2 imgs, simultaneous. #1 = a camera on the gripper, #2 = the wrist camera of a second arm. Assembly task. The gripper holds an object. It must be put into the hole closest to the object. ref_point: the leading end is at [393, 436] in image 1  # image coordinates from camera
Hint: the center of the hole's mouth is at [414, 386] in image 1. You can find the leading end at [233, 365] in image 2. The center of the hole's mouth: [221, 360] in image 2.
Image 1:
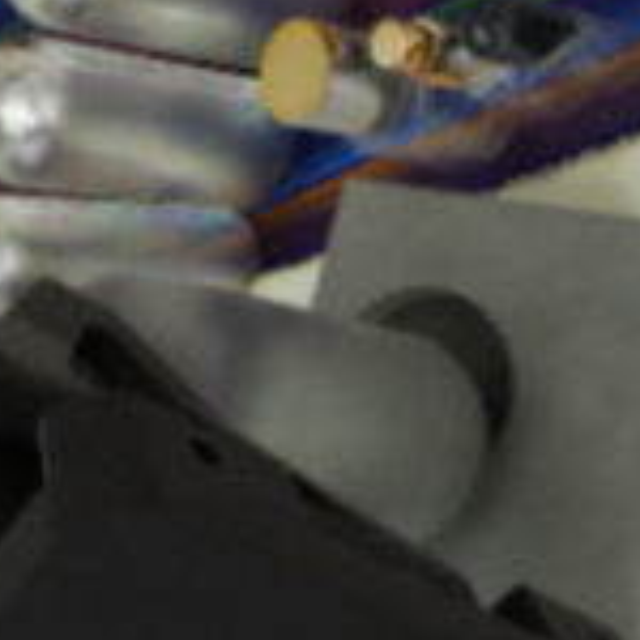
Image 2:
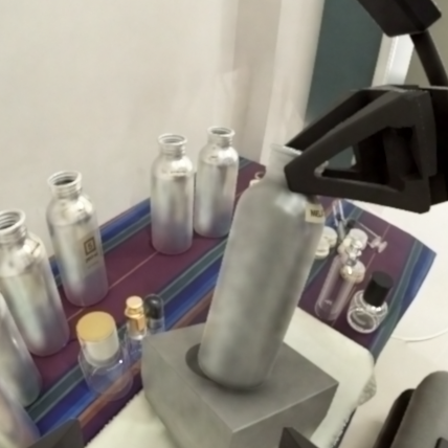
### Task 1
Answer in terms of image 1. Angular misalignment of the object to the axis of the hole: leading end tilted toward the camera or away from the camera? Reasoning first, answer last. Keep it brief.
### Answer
If it were straight, the object would be seen about 27° from end-on
It's seen about 24° from end-on
Its back end leans 27 - 24 = 3° toward the camera, so its leading end points away from the camera
Answer: away
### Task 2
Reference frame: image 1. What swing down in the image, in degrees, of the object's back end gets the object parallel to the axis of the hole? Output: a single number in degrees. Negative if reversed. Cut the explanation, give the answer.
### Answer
-5
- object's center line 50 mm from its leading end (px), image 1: [299, 433]
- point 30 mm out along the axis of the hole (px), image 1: [360, 368]
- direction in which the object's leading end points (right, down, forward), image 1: [0.50, 0.15, 0.85]
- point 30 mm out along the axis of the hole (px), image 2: [227, 325]
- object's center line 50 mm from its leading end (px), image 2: [253, 305]
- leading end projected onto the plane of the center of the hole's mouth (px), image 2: [232, 370]
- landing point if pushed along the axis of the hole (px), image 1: [400, 437]
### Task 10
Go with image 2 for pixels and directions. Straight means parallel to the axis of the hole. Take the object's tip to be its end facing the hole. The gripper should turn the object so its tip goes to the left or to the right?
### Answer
So the tip goes to the right.
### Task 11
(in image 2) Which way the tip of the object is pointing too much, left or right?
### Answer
It points too much to the left.
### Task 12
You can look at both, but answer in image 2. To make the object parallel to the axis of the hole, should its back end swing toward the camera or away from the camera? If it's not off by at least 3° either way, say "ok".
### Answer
ok
